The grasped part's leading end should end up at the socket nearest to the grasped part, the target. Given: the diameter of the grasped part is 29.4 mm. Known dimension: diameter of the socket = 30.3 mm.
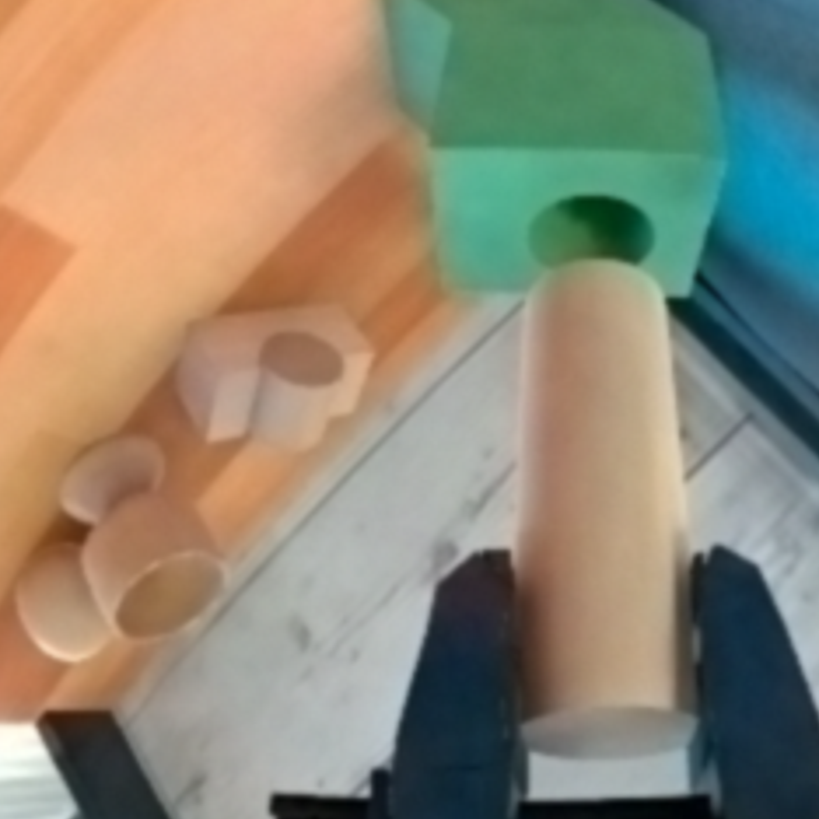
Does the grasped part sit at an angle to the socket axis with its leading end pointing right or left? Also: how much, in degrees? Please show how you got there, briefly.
Leading end at [595, 311]
50 mm back along its center line: [601, 516]
If it were straight, that would be at [601, 536]
The difference has a component of 0.1 px left
At about 5.66 px/mm, that's 0.1 / 5.66 = 0.0 mm
Its back end leans asin(0.0 / 50) = 0° that way
Answer: 0°
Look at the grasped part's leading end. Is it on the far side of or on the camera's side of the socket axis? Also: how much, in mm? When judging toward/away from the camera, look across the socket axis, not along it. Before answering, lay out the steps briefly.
Leading end at [595, 311], socket at [591, 239]
Gap along the axis ≈ 27.3 mm
Pushed straight in, it lands at [593, 215]
Its miss has a component of 23.3 px towards the camera
Scale that way ≈ 2.85 px/mm
Offset = 23.3 / 2.85 = 8.2 mm
Answer: camera's side, 8.2 mm
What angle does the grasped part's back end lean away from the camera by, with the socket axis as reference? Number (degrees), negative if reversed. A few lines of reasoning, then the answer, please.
If it were straight, the grasped part would be seen about 54° from end-on
It's seen about 44° from end-on
Its back end leans 54 - 44 = 10° towards the camera, so its leading end points away from the camera
Answer: -10
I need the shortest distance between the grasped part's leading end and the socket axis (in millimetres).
8.2 mm
